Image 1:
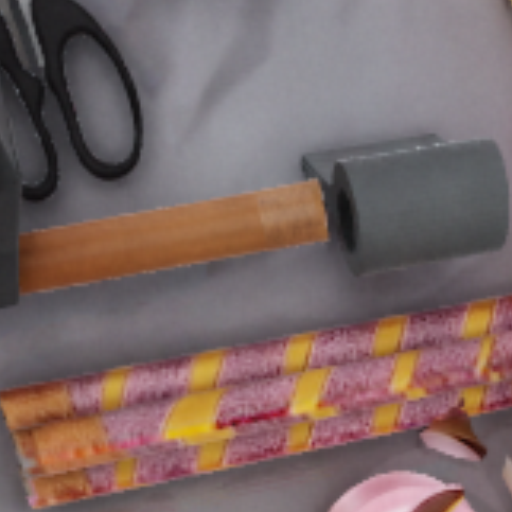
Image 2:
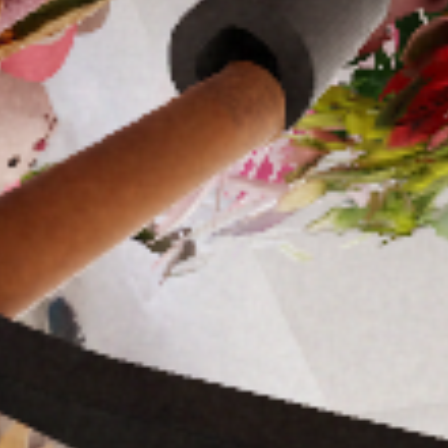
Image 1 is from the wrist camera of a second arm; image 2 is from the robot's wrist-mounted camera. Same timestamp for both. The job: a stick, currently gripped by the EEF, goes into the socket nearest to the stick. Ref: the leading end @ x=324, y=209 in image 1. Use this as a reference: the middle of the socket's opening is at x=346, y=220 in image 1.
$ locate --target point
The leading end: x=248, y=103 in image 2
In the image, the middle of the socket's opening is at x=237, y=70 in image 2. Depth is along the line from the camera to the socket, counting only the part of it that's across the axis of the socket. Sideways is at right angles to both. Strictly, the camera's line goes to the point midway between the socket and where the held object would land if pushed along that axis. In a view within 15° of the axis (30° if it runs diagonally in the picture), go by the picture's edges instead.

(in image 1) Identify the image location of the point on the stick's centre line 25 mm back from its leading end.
x=254, y=222
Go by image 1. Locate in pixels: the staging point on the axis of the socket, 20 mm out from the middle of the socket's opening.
x=293, y=229
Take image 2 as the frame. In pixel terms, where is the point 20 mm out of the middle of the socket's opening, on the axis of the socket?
x=199, y=108
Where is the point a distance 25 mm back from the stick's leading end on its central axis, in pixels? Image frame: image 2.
x=191, y=139
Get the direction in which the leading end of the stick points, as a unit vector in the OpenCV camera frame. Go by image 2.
[0.62, -0.32, 0.71]
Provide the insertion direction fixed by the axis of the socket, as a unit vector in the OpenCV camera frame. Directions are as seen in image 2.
[0.56, -0.46, 0.69]
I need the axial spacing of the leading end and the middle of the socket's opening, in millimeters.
9
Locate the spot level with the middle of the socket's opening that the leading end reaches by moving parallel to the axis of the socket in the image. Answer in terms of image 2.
x=263, y=87
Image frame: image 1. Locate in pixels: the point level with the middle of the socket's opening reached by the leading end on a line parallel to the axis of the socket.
x=347, y=205
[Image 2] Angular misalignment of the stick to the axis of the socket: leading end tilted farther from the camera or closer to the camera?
farther
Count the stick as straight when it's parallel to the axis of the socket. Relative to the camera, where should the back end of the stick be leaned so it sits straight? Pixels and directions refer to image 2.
Away from the camera
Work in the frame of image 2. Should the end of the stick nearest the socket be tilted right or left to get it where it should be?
left
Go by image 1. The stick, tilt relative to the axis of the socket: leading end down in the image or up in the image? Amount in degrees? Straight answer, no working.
0 deg
